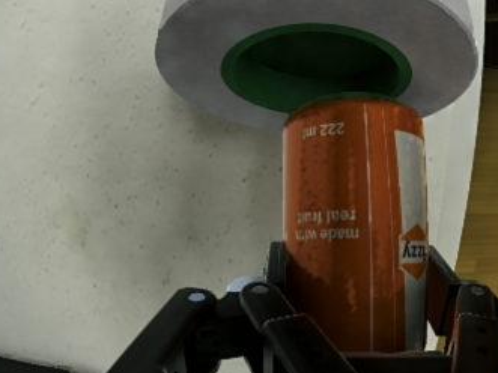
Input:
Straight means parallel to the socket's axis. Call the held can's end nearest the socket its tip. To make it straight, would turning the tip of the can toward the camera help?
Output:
No
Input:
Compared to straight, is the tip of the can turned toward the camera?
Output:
Yes
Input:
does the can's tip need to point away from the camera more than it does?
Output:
yes
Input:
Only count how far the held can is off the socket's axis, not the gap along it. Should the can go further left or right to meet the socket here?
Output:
left
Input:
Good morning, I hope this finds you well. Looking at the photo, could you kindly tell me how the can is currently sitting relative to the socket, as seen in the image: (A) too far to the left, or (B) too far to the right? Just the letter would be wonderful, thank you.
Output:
B
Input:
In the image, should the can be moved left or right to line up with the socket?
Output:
Left
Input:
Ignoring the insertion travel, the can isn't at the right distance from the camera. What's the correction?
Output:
Bring it closer to the camera.
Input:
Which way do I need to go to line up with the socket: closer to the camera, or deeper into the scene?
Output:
Closer to the camera.
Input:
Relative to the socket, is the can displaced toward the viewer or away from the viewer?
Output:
Away from the viewer
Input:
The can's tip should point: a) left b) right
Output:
b
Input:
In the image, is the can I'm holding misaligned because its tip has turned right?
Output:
No
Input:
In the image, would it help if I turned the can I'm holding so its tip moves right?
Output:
Yes
